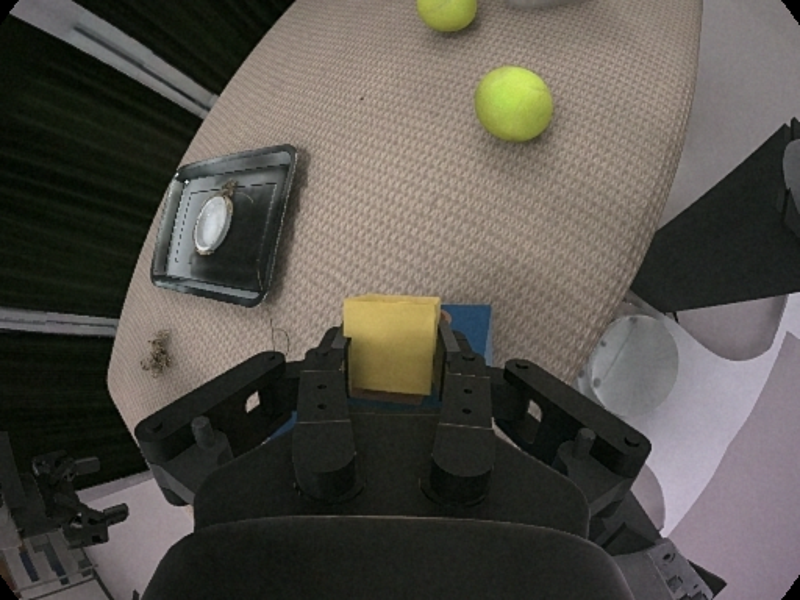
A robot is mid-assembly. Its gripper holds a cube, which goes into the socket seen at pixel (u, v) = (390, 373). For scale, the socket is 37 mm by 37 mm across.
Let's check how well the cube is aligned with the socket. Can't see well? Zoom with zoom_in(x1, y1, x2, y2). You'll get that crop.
zoom_in(210, 260, 450, 500)
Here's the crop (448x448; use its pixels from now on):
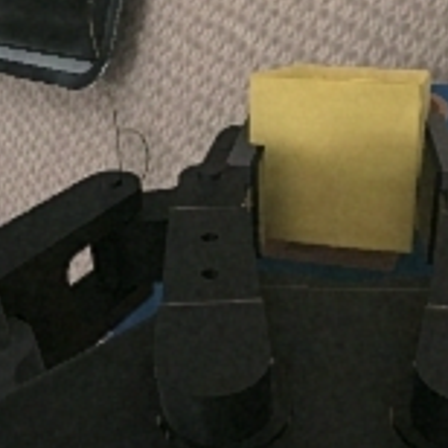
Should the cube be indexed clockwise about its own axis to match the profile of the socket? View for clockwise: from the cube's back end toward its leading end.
Yes
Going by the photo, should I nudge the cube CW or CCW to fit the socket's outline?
Nudge it 9° CW.
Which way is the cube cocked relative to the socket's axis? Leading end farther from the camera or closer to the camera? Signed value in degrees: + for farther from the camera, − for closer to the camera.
-18
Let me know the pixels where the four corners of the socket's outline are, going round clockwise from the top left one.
(300, 172), (415, 179), (382, 260), (250, 245)
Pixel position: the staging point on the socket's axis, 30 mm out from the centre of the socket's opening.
(319, 117)
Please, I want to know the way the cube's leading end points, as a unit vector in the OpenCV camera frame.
[-0.04, 1.00, 0.08]
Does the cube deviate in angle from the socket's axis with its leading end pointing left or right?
Left
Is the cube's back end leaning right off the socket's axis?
Yes
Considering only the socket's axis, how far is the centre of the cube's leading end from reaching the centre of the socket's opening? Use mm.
12 mm
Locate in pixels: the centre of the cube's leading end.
(343, 221)
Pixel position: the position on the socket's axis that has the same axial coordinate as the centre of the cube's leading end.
(329, 176)
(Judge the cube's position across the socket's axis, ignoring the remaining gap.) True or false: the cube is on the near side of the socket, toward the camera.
True
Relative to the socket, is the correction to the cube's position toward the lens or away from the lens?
Away from the lens
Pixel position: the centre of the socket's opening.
(336, 211)
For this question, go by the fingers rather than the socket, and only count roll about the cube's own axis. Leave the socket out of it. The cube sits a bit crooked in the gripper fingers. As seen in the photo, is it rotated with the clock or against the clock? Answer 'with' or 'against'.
with
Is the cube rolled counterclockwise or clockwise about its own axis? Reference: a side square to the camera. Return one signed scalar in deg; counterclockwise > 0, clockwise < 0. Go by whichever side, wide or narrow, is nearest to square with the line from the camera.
-10
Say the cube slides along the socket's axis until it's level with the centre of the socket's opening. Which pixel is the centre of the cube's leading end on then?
(350, 259)
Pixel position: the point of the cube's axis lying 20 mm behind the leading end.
(346, 140)
